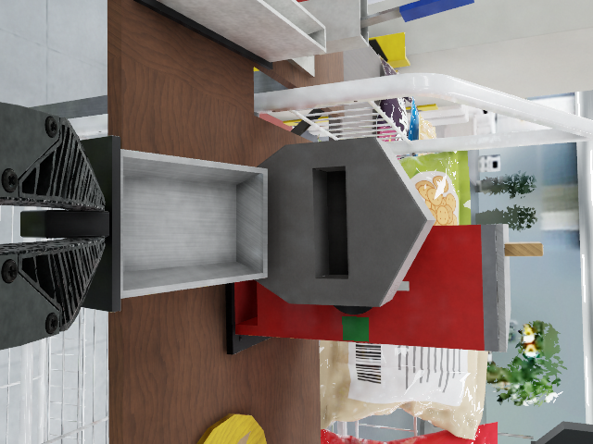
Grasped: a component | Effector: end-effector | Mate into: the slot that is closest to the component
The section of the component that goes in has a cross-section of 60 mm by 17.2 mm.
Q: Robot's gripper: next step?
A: Swing the component's back end 12 degrees to the near side, pivoting on its leading end. Shift the component 39.1 mm to the near side. Then push it straight in.
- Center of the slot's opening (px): [330, 222]
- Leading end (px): [255, 223]
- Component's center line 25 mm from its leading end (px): [225, 223]
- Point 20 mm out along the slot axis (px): [317, 223]
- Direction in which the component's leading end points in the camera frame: [0.57, 0.00, 0.82]
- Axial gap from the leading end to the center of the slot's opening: 14.3 mm
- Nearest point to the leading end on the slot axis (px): [321, 223]
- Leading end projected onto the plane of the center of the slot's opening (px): [267, 223]
